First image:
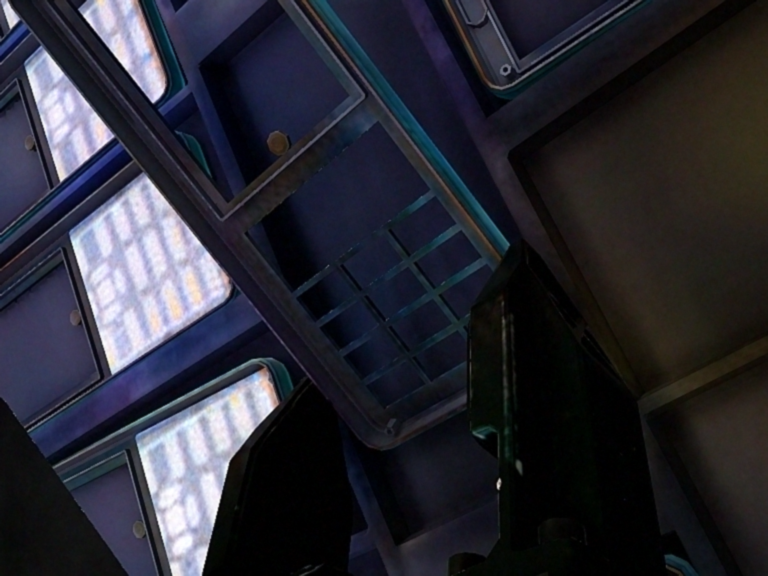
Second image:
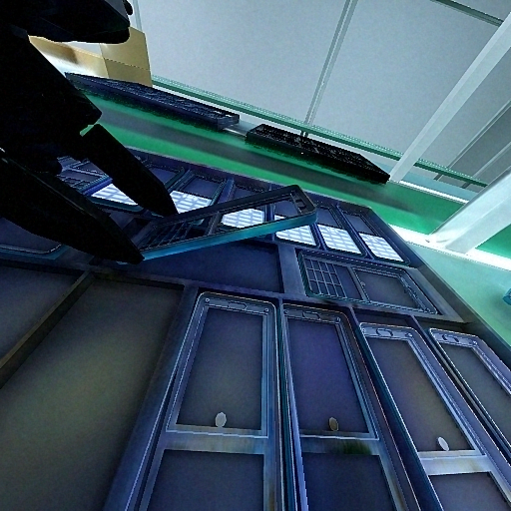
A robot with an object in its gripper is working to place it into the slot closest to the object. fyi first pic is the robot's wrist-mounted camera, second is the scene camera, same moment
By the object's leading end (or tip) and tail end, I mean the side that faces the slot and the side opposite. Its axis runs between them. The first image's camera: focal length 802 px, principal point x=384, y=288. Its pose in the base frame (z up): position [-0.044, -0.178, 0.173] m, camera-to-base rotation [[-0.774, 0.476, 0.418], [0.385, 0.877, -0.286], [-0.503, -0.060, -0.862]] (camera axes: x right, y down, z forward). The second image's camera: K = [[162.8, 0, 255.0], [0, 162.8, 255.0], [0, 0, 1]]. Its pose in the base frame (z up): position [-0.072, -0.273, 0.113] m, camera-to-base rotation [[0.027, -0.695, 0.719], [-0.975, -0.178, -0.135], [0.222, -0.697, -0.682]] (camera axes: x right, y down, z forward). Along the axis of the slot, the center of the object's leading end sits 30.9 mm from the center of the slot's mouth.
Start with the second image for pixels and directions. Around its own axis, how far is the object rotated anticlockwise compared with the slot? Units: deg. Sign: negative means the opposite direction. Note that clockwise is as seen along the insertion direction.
1

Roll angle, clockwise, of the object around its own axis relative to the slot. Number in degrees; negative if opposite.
-1
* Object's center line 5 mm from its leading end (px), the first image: x=277, y=157
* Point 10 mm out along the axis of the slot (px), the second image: x=203, y=243
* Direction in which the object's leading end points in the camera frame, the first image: [0.35, -0.39, 0.85]
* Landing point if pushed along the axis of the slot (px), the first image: x=365, y=177
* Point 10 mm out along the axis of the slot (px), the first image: x=352, y=213
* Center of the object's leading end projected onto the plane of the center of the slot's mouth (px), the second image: x=215, y=255

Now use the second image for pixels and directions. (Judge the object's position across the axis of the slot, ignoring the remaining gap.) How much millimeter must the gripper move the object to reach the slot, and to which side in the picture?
9.7 mm to the left

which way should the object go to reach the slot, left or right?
left

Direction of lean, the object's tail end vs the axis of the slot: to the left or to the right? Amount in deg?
25° left

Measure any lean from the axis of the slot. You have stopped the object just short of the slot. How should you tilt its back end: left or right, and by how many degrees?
Right, 25°
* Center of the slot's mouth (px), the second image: x=203, y=251
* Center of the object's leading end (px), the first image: x=288, y=151
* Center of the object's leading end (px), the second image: x=217, y=226
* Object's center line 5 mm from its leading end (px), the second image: x=214, y=220
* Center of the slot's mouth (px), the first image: x=374, y=219

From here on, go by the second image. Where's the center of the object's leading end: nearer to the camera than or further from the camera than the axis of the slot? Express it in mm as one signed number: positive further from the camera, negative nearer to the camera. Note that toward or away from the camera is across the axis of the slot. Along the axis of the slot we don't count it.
-4.3

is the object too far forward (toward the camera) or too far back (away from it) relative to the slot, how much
too far forward, 4.3 mm
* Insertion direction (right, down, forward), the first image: [0.50, 0.06, 0.86]

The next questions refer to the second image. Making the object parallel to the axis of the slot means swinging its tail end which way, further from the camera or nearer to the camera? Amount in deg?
12° nearer
